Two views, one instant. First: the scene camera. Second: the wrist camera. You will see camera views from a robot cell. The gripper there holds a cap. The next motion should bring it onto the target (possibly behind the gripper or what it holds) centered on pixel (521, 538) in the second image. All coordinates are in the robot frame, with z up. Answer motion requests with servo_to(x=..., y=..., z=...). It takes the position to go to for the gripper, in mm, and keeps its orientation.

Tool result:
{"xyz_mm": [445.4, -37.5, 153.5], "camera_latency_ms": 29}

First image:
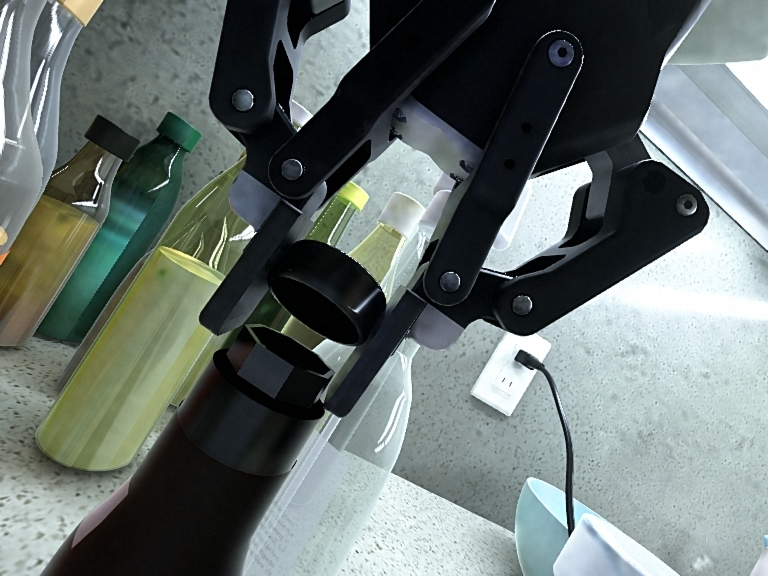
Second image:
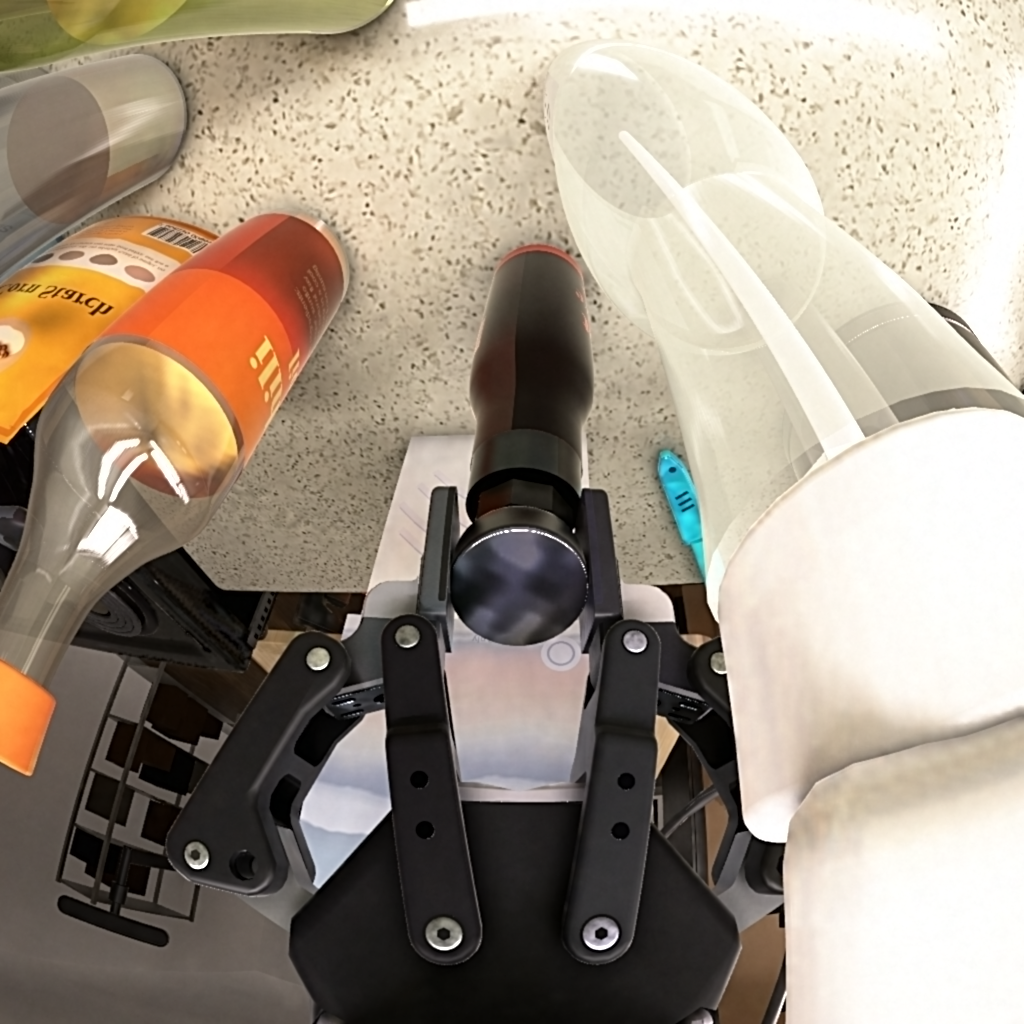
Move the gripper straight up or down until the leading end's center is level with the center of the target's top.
servo_to(x=445.4, y=-37.5, z=142.5)
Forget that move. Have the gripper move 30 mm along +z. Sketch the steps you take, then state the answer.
Now at [445.4, -37.5, 153.5]
Move by [0.0, 0.0, 30.0]
x: 445.4 + 0.0 = 445.4
y: -37.5 + 0.0 = -37.5
z: 153.5 + 30.0 = 183.5
So: servo_to(x=445.4, y=-37.5, z=183.5)
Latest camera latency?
29 ms
